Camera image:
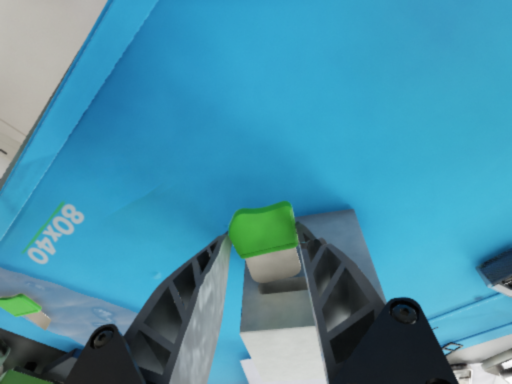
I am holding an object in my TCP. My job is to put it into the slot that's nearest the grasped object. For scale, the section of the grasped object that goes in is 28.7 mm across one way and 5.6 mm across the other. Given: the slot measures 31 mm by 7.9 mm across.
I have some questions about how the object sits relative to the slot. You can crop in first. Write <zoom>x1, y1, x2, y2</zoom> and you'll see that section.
<zoom>200, 170, 340, 310</zoom>
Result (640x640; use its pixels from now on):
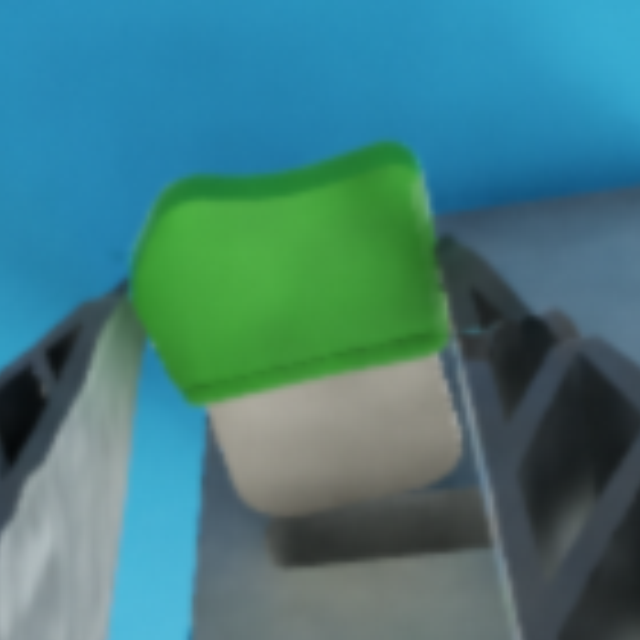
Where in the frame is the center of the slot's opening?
(404, 524)
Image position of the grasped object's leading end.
(360, 500)
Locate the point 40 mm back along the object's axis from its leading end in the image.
(274, 238)
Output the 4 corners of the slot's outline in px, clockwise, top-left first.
(265, 509), (544, 478), (555, 541), (263, 571)
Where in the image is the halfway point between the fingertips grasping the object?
(289, 275)
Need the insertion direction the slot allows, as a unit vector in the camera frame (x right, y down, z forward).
[0.22, 0.78, 0.58]
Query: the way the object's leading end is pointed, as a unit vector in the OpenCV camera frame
[0.24, 0.78, 0.58]
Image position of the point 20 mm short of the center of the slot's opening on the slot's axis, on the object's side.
(374, 403)
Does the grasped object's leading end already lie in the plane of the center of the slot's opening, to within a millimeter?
yes
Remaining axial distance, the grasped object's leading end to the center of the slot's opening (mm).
0.5 mm
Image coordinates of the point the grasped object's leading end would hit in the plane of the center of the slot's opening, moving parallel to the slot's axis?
(361, 503)
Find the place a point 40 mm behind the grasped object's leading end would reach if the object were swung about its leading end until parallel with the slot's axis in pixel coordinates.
(286, 238)
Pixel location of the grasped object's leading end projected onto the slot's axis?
(404, 521)
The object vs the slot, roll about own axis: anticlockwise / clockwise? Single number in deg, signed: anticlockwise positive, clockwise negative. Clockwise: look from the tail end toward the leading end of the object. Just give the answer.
6
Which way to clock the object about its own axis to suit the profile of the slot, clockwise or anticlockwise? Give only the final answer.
clockwise
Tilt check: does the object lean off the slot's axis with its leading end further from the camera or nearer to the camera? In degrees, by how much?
nearer, 1°
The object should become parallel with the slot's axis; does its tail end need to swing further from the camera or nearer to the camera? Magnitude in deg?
nearer, 1°
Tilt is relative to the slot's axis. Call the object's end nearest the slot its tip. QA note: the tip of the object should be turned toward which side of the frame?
Left
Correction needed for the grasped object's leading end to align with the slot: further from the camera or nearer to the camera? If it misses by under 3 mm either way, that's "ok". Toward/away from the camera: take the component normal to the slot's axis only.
nearer
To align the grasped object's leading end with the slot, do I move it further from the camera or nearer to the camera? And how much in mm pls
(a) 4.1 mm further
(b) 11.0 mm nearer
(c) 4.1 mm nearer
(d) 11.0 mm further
c
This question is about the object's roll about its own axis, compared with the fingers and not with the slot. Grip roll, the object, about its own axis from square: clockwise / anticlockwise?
anticlockwise
